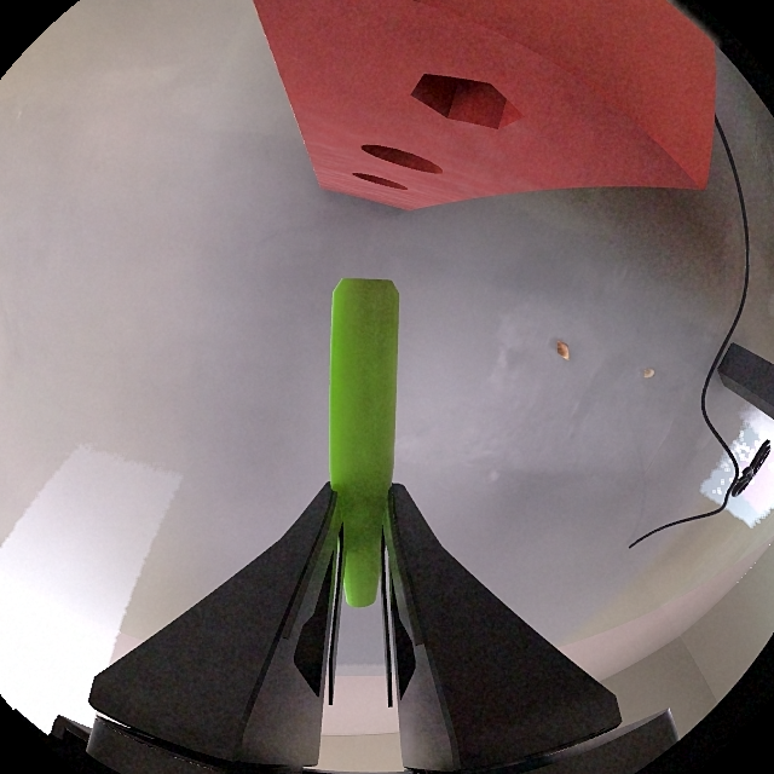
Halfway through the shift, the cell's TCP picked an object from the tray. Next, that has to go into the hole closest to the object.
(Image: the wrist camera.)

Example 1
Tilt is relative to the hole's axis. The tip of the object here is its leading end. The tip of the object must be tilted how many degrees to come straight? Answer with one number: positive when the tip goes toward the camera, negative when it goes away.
+8°

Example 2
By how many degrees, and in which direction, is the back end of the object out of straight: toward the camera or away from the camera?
8°, toward the camera

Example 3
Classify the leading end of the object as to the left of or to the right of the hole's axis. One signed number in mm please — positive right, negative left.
-0.3

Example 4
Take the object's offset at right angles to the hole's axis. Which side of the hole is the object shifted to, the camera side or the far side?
The camera side, 3.4 mm.

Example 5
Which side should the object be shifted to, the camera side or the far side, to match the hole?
The far side, 3.4 mm.
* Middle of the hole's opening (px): (402, 159)
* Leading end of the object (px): (367, 279)
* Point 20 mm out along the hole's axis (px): (380, 236)
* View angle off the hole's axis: 76°
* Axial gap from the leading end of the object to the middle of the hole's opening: 30.6 mm
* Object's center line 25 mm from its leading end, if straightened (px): (342, 374)
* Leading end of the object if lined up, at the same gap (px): (368, 277)
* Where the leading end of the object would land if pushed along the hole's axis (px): (402, 155)
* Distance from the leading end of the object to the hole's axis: 3.4 mm
